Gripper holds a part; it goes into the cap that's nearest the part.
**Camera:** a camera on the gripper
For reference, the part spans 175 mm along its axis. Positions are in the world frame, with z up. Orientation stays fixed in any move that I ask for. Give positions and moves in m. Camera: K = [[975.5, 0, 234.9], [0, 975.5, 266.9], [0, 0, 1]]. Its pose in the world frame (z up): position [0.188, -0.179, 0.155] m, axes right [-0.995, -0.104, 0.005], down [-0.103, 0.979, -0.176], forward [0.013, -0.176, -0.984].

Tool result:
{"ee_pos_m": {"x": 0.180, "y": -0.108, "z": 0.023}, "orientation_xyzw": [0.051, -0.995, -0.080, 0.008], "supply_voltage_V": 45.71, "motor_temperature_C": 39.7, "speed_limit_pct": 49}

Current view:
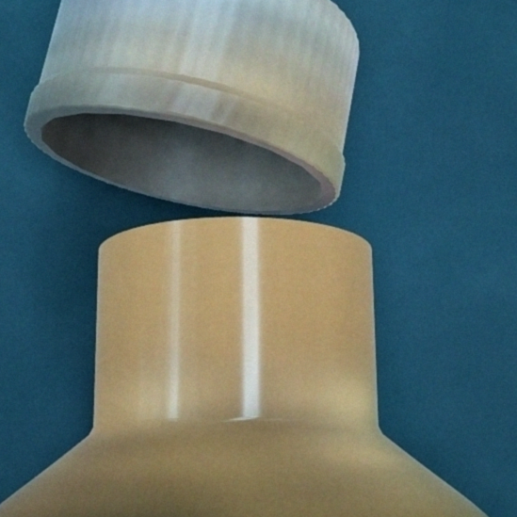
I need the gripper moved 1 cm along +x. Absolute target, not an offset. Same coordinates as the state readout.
{"x": 0.190, "y": -0.108, "z": 0.023}
